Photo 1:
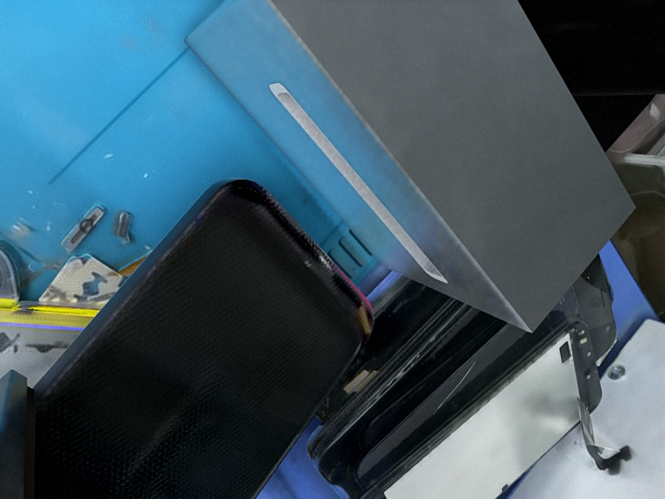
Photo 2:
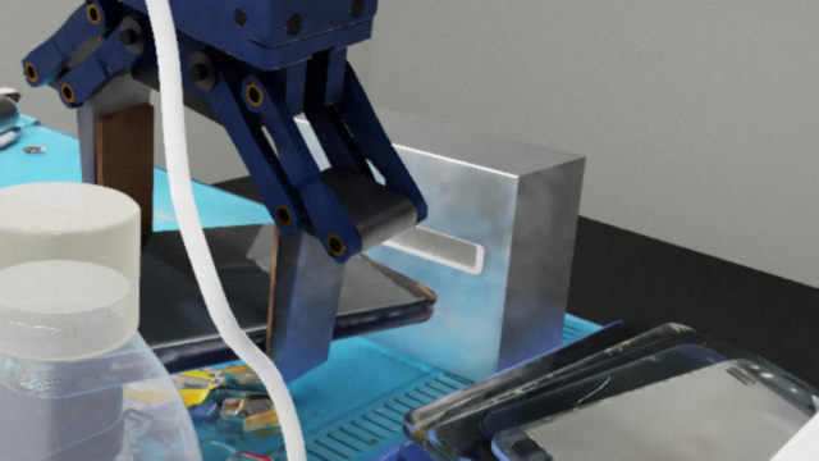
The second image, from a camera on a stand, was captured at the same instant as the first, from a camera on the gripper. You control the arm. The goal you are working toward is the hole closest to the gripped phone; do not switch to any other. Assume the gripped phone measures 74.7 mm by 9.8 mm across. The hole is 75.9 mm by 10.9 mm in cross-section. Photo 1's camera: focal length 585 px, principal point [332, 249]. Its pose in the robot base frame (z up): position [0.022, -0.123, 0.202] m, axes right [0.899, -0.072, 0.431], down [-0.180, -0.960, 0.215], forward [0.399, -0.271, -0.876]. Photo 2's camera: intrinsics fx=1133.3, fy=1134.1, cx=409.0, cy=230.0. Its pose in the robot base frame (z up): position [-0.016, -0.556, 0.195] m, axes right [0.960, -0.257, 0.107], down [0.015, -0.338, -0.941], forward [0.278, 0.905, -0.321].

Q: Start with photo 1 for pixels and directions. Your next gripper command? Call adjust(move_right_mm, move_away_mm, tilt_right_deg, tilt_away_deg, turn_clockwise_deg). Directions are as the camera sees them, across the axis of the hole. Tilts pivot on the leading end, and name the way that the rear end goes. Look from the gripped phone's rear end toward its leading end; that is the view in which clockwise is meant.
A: adjust(-0.5, -9.3, -5, 8, -8)
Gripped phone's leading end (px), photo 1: [315, 246]
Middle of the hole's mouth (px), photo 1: [364, 191]
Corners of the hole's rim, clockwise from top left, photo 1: [274, 93], [287, 92], [443, 277], [424, 270]
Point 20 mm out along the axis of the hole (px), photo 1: [319, 240]
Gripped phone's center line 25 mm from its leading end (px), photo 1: [265, 311]
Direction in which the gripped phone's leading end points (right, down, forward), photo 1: [0.59, -0.76, 0.28]
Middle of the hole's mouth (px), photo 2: [396, 234]
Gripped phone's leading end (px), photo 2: [369, 268]
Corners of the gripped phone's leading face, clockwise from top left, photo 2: [312, 226], [437, 291], [430, 314], [306, 247]
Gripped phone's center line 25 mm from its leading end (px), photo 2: [327, 274]
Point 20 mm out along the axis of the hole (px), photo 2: [363, 244]
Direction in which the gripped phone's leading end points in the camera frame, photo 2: [0.57, -0.05, 0.82]
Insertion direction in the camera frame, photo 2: [0.61, -0.19, 0.77]
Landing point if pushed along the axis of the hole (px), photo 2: [403, 257]
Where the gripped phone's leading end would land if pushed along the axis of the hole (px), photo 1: [360, 198]
